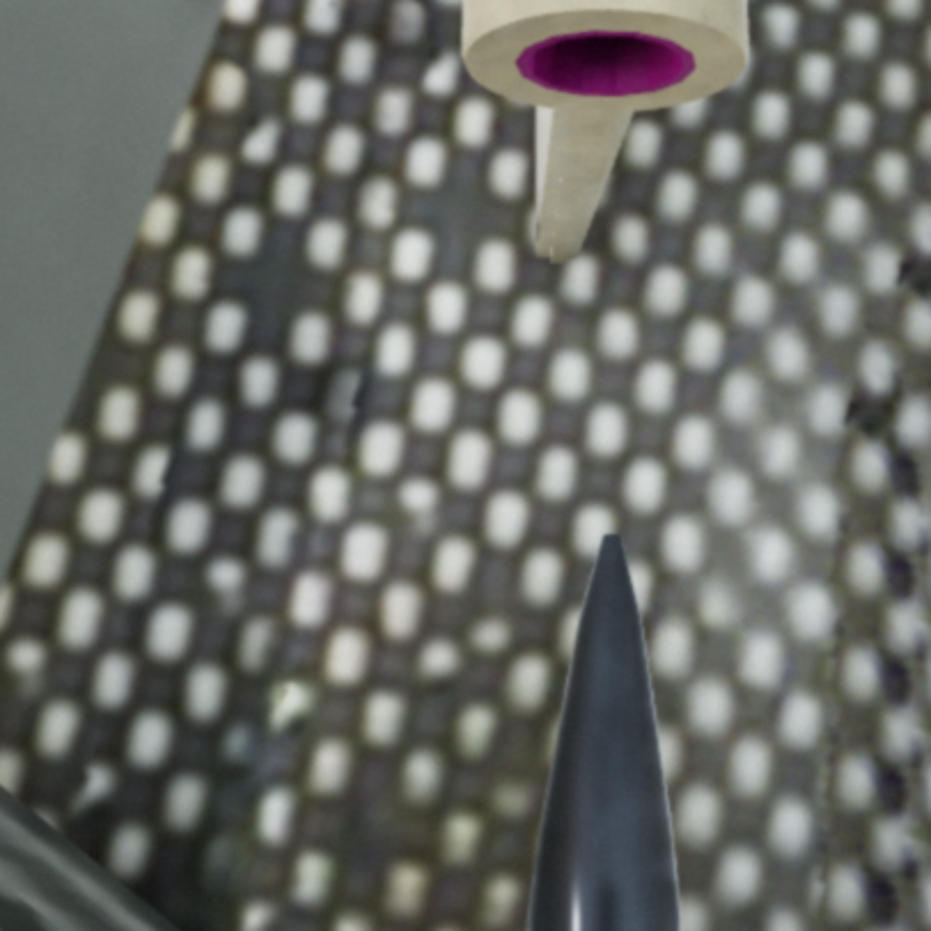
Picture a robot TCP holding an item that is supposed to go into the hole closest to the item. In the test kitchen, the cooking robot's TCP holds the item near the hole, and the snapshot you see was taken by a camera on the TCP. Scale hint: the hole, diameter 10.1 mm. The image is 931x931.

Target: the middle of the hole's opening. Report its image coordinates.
x=606, y=65
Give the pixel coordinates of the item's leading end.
x=611, y=535
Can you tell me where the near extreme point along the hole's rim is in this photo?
x=605, y=35
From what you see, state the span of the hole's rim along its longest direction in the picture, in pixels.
157
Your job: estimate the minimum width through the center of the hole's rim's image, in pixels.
56
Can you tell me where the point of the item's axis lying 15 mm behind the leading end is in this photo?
x=606, y=781
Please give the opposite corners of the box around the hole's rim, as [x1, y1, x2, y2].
[527, 35, 683, 92]
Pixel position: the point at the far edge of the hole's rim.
x=606, y=92
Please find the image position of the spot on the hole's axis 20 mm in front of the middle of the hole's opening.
x=608, y=371
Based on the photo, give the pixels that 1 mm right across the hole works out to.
15.5
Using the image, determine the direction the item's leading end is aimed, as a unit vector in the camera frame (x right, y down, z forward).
[0.00, -0.95, 0.32]
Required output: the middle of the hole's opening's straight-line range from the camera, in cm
9.9 cm
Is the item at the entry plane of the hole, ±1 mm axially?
no
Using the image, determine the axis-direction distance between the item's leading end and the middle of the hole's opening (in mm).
30
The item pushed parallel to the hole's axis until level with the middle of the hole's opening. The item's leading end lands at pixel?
x=608, y=98
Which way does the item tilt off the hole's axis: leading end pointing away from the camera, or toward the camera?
away
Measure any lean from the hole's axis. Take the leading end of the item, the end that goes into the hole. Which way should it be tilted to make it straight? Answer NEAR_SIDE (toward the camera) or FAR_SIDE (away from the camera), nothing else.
NEAR_SIDE
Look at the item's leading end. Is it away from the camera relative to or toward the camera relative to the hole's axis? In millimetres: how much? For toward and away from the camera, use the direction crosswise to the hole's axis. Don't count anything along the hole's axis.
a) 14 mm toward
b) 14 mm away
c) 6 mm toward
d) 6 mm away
d
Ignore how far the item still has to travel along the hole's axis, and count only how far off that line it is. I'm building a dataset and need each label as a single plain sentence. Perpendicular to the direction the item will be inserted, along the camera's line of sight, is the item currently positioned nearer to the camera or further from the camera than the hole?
It is positioned further from the camera.
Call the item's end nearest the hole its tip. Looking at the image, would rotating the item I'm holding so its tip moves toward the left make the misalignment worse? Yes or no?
No
